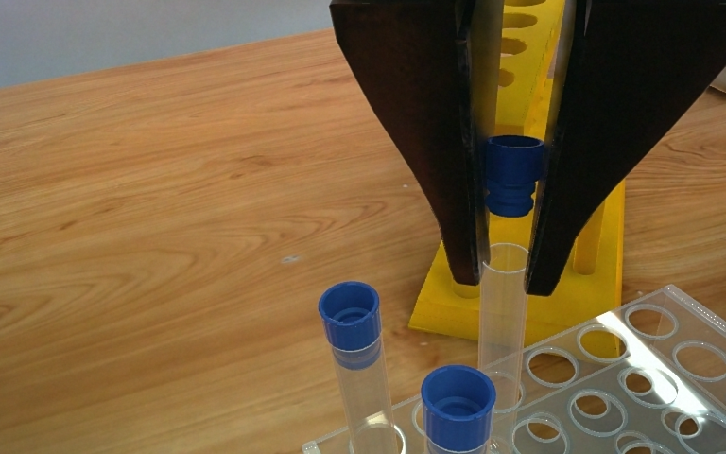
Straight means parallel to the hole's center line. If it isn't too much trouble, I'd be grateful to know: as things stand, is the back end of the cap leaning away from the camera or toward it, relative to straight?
Away

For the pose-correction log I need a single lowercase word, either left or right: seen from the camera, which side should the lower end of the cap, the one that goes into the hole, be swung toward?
right

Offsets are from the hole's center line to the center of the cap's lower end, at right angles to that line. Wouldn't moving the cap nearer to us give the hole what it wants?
Yes

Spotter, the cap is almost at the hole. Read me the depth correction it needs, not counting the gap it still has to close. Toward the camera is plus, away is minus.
+3.1 mm
